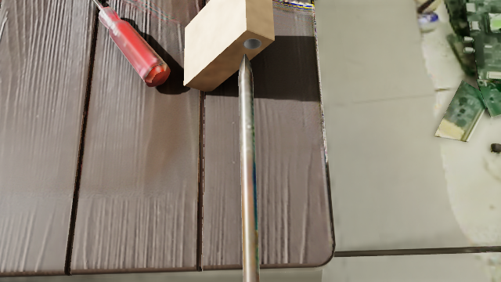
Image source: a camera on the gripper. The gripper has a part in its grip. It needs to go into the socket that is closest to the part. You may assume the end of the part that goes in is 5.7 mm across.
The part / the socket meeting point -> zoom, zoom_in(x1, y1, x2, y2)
zoom_in(200, 10, 300, 110)
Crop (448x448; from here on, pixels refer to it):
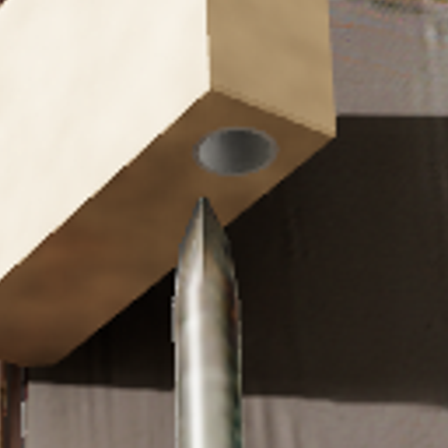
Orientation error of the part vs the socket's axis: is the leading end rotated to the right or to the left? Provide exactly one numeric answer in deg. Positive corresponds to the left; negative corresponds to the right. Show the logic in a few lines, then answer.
Leading end at (203, 198)
20 mm back along its center line: (209, 408)
If it were straight, that would be at (209, 400)
The difference has a component of 0.6 px to the left
At about 11.67 px/mm, that's 0.6 / 11.67 = 0.1 mm
Its rear end leans asin(0.1 / 20) = 0° that way
=> 0
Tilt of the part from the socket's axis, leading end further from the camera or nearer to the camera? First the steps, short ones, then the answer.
If it were straight, the part would be seen about 57° from end-on
It's seen about 62° from end-on
Its rear end leans 62 - 57 = 5° further from the camera, so its leading end points nearer to the camera
=> nearer
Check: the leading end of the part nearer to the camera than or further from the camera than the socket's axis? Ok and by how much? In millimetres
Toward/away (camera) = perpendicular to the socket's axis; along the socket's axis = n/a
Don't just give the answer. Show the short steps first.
Leading end at (203, 198), socket at (235, 152)
Gap along the axis ≈ 5.9 mm
Pushed straight in, it lands at (201, 142)
Its miss has a component of 10.8 px nearer to the camera
Scale that way ≈ 6.42 px/mm
Offset = 10.8 / 6.42 = 1.7 mm
=> 1.7 mm nearer
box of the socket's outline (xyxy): [198, 130, 272, 173]
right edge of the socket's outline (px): (272, 150)
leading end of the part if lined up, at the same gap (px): (237, 207)
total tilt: 5°
